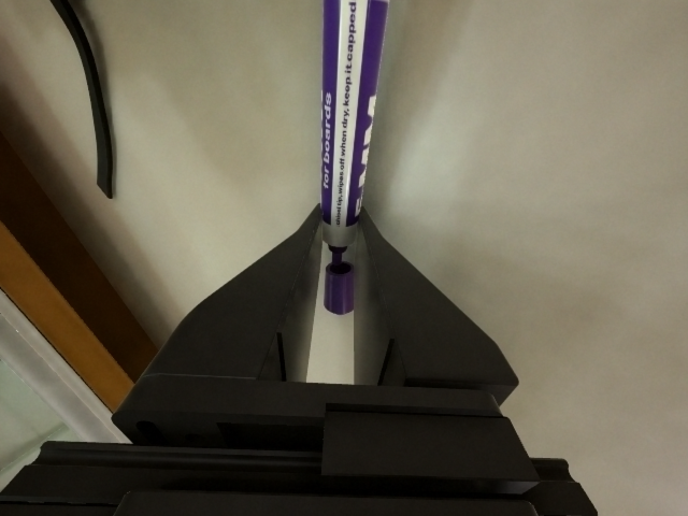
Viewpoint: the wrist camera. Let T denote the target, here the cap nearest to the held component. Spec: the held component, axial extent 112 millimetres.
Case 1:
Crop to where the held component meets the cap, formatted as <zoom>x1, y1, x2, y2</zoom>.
<zoom>270, 220, 380, 330</zoom>
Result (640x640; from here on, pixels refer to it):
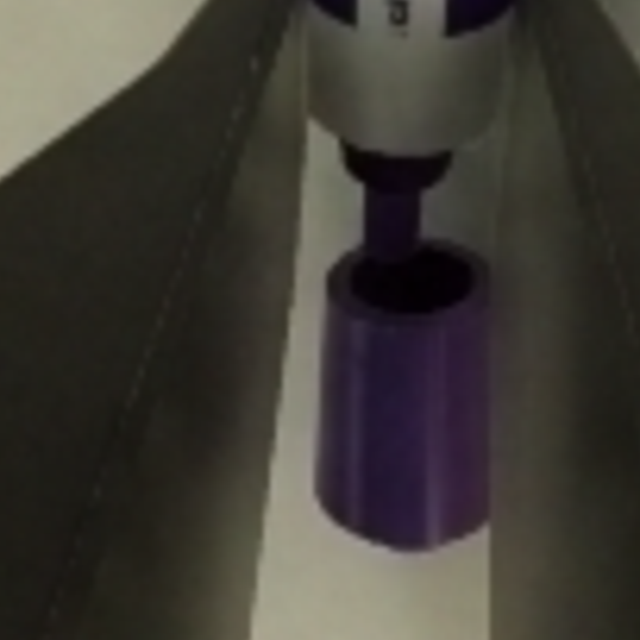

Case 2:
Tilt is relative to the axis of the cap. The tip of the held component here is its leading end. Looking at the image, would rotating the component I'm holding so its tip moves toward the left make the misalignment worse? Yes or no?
Yes

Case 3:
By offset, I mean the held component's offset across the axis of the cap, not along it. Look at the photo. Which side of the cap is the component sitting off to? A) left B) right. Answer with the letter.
A

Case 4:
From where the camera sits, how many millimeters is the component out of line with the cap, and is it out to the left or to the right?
2.0 mm, to the left

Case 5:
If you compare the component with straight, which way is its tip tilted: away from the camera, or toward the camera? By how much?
Away from the camera, 14 degrees

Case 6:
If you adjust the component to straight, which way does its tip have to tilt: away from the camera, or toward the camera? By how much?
Toward the camera, 14 degrees
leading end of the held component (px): [388, 258]
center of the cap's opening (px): [411, 278]
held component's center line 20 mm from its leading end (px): [401, 81]
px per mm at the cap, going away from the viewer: 6.1
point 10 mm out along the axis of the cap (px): [412, 177]
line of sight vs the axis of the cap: 58°

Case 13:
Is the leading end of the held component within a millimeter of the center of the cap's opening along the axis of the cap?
yes
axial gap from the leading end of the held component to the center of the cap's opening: 0.6 mm
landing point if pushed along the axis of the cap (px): [388, 265]
